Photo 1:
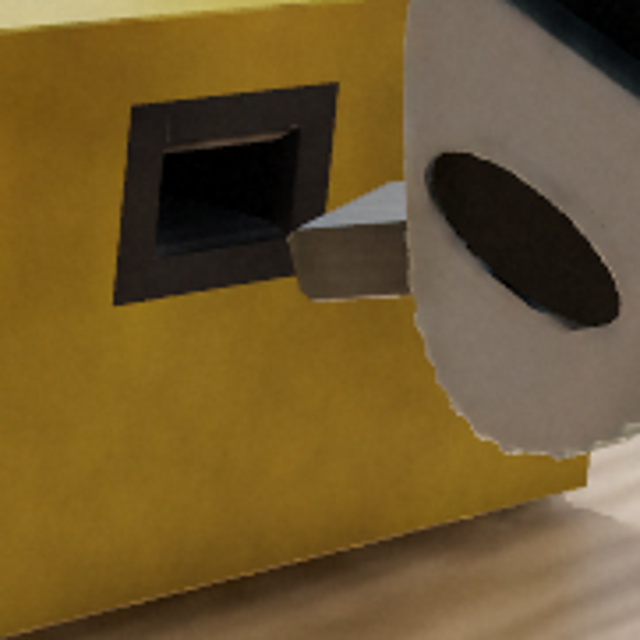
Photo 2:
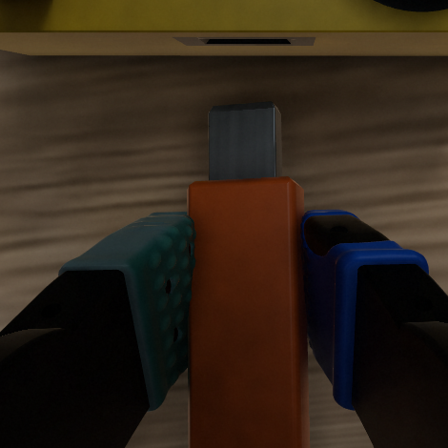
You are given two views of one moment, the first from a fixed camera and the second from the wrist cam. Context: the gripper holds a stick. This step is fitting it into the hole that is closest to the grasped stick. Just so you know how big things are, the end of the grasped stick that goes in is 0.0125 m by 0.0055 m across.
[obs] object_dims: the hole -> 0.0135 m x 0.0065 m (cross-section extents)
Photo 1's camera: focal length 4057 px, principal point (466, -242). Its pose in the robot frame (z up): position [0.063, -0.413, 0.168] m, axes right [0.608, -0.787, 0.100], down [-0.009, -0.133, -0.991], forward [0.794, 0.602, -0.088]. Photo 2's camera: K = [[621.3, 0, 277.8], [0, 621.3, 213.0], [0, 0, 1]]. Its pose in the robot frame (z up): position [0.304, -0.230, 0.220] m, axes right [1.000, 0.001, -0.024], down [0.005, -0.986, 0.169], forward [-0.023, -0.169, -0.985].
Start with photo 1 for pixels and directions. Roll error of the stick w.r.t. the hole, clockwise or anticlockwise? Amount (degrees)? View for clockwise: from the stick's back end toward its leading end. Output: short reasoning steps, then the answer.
Across its leading end, its midline runs from (327, 207) to (344, 278)
Matched to the hole, that would run from (332, 205) to (340, 280)
So it's rolled about 11° anticlockwise
=> anticlockwise, 11°
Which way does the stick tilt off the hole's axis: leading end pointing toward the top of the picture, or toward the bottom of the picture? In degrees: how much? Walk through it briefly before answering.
Leading end at (336, 242)
10 mm back along its center line: (444, 234)
If it were straight, that would be at (442, 271)
The difference has a component of 36.1 px toward the top of the picture
At about 13.95 px/mm, that's 36.1 / 13.95 = 2.6 mm
Its back end leans asin(2.6 / 10) = 15° that way, so its leading end points toward the bottom of the picture
=> down, 15°
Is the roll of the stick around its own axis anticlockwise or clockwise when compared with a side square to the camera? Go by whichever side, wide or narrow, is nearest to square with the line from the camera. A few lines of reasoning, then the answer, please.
Across its leading end, its midline runs from (327, 207) to (344, 278)
Square to the camera, that would run from (333, 205) to (338, 280)
So it's rolled about 14° anticlockwise
=> anticlockwise
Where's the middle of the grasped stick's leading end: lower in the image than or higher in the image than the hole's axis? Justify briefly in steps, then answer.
Leading end at (336, 242), hole at (228, 191)
Gap along the axis ≈ 11.3 mm
Pushed straight in, it lands at (221, 212)
Its miss has a component of 22.3 px toward the bottom of the picture
Scale that way ≈ 13.37 px/mm
Offset = 22.3 / 13.37 = 1.7 mm
=> lower
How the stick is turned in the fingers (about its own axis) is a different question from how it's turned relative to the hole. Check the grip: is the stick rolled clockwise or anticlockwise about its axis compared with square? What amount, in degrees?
anticlockwise, 11°
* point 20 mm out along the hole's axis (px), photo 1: (435, 245)
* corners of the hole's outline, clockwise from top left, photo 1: (168, 149), (295, 133), (285, 231), (159, 251)
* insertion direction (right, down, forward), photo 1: [-0.79, -0.13, 0.60]
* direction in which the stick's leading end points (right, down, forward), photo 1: [-0.80, 0.13, 0.58]
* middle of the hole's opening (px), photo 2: (246, 41)
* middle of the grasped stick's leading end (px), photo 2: (244, 105)
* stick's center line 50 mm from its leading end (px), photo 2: (248, 384)
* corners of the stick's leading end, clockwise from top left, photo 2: (207, 104), (274, 99), (281, 107), (216, 112)
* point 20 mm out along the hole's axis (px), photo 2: (247, 154)
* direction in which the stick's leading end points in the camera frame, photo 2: [-0.02, -1.00, 0.10]
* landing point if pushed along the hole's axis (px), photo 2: (244, 42)
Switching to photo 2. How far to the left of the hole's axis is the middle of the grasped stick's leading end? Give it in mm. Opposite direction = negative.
0.4
